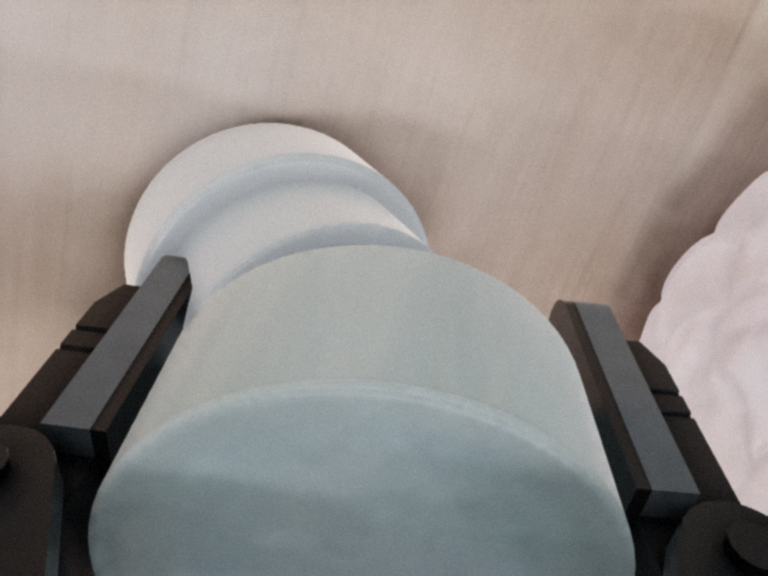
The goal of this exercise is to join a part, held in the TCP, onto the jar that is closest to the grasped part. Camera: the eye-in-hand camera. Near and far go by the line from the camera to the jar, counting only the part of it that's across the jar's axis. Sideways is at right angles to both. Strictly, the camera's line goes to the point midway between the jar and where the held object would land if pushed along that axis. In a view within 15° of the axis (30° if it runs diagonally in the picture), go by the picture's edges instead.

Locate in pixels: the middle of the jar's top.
(332, 363)
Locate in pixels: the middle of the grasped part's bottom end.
(372, 426)
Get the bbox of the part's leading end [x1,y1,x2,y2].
[165, 244, 584, 555]
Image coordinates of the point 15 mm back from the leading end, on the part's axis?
(363, 525)
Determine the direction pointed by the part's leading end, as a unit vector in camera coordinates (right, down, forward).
[0.05, -0.53, 0.84]
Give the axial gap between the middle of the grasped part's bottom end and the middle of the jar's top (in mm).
14.7 mm
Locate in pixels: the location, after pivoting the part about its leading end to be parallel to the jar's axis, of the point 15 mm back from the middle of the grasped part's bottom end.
(424, 512)
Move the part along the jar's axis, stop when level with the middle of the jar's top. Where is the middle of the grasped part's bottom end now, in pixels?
(334, 363)
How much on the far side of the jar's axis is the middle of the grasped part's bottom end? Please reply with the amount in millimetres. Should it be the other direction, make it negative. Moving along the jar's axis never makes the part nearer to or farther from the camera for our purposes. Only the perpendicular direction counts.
+0.3
